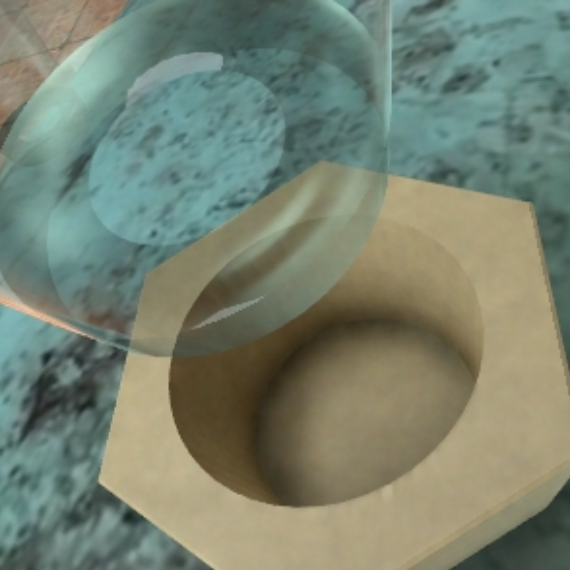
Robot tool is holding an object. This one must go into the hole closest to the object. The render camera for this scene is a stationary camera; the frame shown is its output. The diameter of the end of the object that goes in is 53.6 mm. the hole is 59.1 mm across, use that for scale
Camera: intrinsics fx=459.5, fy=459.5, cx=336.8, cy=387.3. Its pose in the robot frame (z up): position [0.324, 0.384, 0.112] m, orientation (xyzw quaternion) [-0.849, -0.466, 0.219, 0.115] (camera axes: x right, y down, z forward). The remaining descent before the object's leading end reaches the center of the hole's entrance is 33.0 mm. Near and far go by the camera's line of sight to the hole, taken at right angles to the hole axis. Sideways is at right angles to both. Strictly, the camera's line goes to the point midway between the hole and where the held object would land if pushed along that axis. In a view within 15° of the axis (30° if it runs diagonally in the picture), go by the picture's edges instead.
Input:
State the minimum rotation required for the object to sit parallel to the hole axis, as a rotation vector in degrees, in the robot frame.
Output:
[0, -7, 0]

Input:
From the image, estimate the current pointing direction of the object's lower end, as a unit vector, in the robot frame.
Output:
[-0.13, 0.00, -0.99]

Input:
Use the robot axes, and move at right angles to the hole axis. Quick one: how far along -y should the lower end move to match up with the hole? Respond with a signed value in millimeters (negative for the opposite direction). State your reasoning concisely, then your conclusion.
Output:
Move right ≈ 0.8 mm, along [-0.01, 1.00, 0.00]
Move to the far side ≈ -4.8 mm, along [-1.00, -0.01, 0.00]
y: 0.8 × 1.0 + -4.8 × -0.01 = 0.8 mm
So: -0.8

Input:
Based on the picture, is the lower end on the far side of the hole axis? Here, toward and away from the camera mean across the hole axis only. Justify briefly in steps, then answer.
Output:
Lower end at (206, 188), hole at (313, 341)
Gap along the axis ≈ 33.0 mm
Pushed straight in, it lands at (297, 326)
Its miss has a component of 21.2 px to the far side
Scale that way ≈ 4.41 px/mm
Offset = 21.2 / 4.41 = 4.8 mm
So: Yes

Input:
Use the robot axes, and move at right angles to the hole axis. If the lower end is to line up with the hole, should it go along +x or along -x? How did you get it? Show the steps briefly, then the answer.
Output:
Move right ≈ 0.8 mm, along [-0.01, 1.00, 0.00]
Move to the far side ≈ -4.8 mm, along [-1.00, -0.01, 0.00]
x: 0.8 × -0.01 + -4.8 × -1.0 = 4.8 mm
So: +x

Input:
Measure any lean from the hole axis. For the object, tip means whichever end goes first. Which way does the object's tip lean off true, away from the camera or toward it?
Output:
Away

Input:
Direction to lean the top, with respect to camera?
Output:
Away from the camera.

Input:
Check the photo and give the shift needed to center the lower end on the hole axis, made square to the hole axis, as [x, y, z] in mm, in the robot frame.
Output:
[4.8, 0.9, 0.0]

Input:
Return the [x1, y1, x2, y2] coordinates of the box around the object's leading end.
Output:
[46, 50, 389, 358]

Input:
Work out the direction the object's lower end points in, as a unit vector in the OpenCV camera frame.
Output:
[0.20, 0.30, 0.93]

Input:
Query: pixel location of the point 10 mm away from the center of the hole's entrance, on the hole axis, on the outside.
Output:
(294, 311)

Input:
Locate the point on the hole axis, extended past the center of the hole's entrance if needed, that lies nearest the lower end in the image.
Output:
(226, 205)

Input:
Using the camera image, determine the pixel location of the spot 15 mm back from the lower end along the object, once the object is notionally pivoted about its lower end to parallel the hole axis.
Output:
(125, 64)
